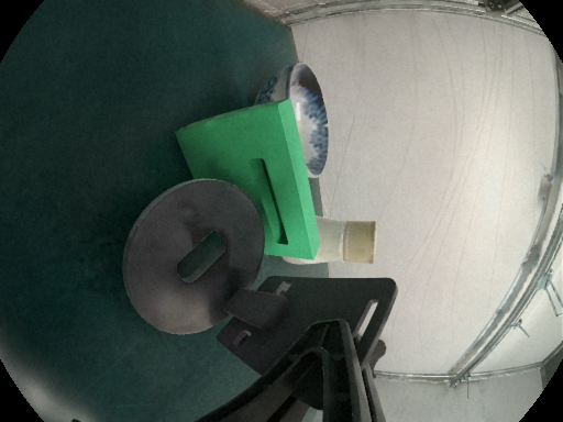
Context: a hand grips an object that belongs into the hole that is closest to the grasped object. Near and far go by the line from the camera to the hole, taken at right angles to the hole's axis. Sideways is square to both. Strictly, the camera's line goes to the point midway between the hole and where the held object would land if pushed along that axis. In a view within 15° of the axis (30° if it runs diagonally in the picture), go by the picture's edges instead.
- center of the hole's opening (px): (270, 206)
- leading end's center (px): (257, 213)
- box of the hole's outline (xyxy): [248, 157, 289, 245]
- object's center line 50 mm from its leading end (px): (197, 270)
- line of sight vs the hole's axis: 44°
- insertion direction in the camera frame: [0.36, -0.59, 0.72]
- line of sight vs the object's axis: 60°
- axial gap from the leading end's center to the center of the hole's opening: 3.3 mm
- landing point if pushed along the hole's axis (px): (260, 210)
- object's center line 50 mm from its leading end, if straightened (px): (212, 276)

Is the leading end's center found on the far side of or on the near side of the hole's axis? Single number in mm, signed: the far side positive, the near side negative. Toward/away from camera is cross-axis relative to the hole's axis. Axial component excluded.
8.1

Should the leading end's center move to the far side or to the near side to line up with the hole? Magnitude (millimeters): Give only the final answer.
near side, 8.1 mm

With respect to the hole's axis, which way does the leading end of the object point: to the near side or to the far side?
near side

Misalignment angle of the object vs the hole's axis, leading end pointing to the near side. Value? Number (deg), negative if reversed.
11

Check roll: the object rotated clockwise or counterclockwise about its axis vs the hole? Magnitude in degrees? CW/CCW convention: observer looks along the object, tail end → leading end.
clockwise, 1°

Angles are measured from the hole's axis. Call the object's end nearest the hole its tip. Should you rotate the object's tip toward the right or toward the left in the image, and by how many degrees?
Toward the left, 9°

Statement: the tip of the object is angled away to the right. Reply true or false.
true
